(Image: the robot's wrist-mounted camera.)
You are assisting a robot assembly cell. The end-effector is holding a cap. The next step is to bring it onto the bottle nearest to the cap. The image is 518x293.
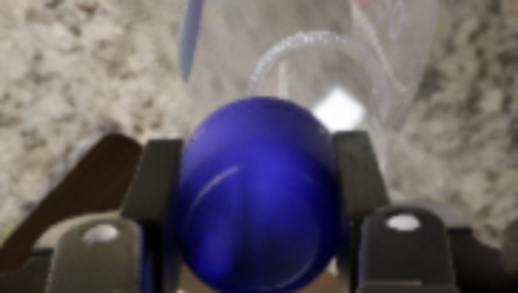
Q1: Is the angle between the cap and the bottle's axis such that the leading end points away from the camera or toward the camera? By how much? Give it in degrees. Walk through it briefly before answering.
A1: If it were straight, the cap would be seen about 36° from end-on
It's seen about 30° from end-on
Its back end leans 36 - 30 = 6° toward the camera, so its leading end points away from the camera
So: 6° away
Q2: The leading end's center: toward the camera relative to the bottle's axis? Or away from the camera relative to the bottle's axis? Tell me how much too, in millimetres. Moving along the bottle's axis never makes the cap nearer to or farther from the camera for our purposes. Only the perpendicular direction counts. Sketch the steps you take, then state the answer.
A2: Leading end at (260, 170), bottle at (325, 154)
Gap along the axis ≈ 4.9 mm
Pushed straight on, it lands at (260, 154)
Its miss has a component of 4.1 px toward the camera
Scale that way ≈ 4.36 px/mm
Offset = 4.1 / 4.36 = 0.9 mm
So: 0.9 mm toward
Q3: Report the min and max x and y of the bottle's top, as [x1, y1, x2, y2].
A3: [262, 98, 387, 208]
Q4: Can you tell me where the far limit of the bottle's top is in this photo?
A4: (327, 208)
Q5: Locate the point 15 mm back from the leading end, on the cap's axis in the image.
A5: (260, 216)
